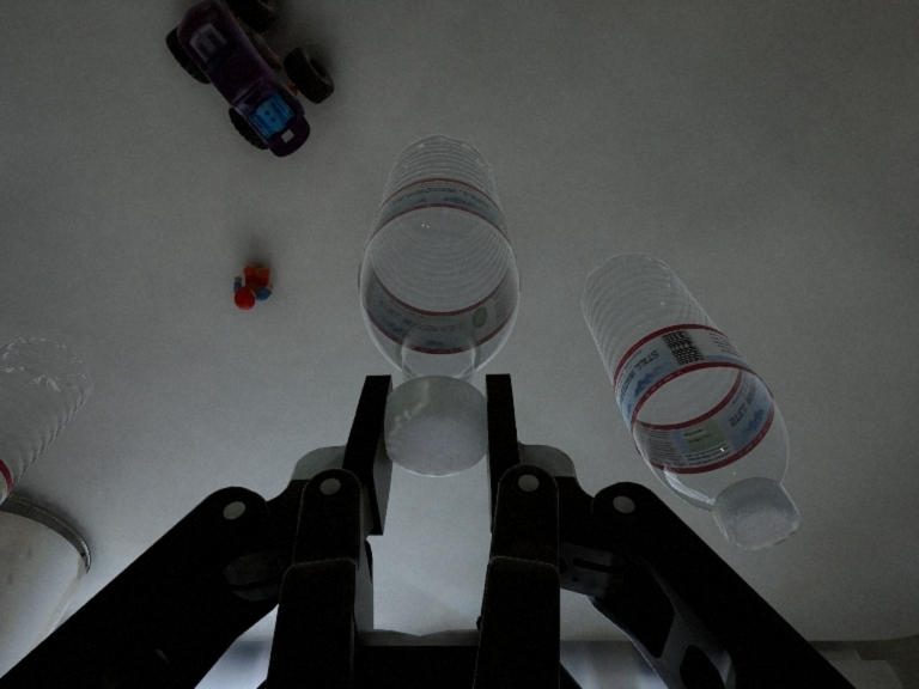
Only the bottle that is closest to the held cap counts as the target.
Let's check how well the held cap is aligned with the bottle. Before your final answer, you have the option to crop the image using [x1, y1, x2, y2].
[320, 300, 520, 500]
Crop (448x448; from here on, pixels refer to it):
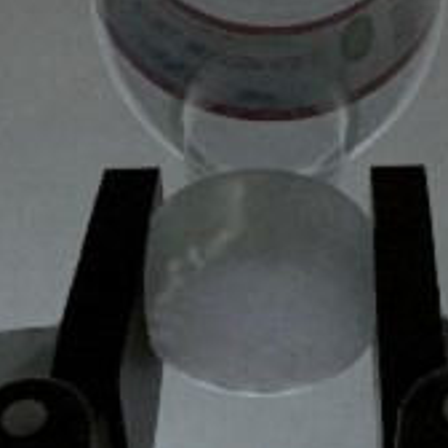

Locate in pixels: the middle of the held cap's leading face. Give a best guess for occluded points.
(261, 252)

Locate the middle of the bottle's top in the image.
(263, 161)

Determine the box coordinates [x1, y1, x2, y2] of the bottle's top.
[183, 91, 345, 225]

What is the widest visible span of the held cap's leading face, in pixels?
235 px

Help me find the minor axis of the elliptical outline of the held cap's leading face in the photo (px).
164 px

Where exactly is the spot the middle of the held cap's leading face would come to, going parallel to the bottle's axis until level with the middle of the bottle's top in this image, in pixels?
(265, 145)

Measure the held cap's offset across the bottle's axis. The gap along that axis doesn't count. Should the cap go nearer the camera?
No

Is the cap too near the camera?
Yes

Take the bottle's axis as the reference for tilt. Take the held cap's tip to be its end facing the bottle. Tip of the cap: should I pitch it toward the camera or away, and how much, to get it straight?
Away, 7°

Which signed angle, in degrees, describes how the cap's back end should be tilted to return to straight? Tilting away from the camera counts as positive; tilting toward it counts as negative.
-7°

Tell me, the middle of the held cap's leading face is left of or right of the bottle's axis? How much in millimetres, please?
Right, 0.2 mm

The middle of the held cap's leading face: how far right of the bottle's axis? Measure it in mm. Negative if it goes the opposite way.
0.2

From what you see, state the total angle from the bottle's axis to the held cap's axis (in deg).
7 degrees
